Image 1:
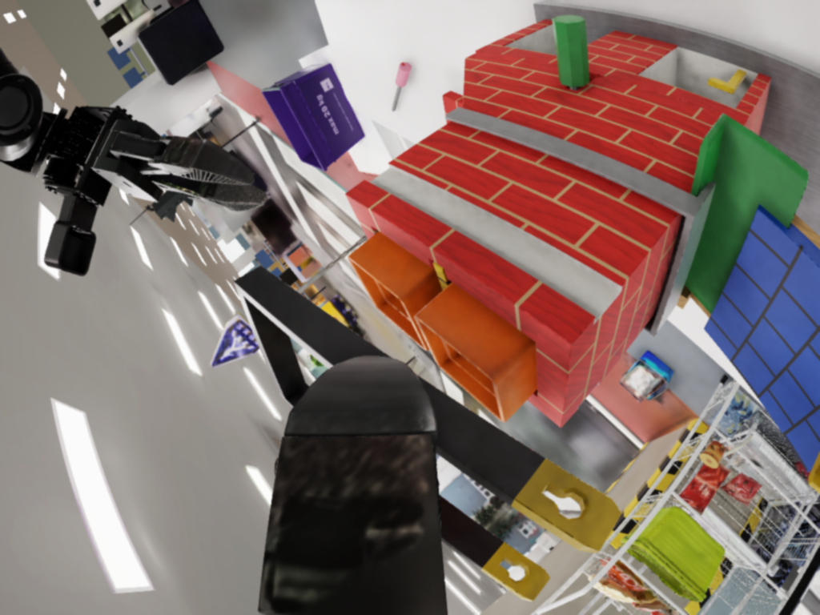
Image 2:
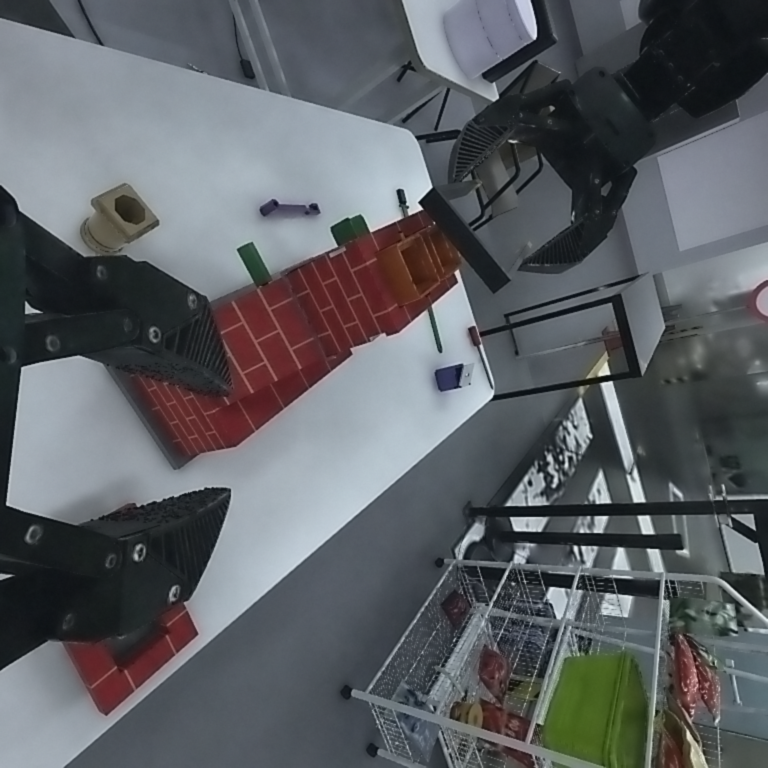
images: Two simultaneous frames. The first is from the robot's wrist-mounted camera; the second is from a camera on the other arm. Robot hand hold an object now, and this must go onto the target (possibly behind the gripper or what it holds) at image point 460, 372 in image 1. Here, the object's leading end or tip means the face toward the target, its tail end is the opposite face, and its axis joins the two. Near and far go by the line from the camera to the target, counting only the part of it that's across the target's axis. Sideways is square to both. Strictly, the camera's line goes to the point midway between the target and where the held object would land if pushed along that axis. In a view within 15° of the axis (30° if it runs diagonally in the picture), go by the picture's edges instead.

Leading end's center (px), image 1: [399, 425]
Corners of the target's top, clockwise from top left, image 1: [410, 310], [495, 382], [505, 427], [436, 365]
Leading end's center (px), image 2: [478, 233]
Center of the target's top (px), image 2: [445, 248]
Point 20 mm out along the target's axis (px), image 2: [467, 238]
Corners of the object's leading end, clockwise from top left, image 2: [417, 202], [468, 190], [520, 254], [493, 294]
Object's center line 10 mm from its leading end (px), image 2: [488, 224]
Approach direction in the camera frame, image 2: [-0.77, 0.19, 0.61]
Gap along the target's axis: 30.5 mm
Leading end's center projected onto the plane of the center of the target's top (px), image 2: [445, 247]
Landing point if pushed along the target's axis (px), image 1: [459, 371]

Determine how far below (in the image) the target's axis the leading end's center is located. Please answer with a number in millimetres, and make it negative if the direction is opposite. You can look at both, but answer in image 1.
-0.6

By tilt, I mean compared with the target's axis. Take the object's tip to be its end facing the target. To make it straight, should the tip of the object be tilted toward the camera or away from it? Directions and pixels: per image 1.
The tip should be tilted 21° toward the camera.

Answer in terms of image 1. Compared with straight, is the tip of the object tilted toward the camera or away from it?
The tip is tilted 21° away from the camera.

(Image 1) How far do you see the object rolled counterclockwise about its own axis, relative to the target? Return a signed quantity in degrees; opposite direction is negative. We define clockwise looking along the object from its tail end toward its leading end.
0

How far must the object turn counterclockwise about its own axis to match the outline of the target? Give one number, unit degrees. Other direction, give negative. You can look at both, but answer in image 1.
0

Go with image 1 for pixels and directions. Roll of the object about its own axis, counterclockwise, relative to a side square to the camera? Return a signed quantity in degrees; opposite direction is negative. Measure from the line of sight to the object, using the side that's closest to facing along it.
27

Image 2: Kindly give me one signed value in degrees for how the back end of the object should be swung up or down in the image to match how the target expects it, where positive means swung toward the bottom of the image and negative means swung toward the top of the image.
+19°

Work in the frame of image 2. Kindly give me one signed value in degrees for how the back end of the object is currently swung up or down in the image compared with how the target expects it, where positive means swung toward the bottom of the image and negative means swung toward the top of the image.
-19°
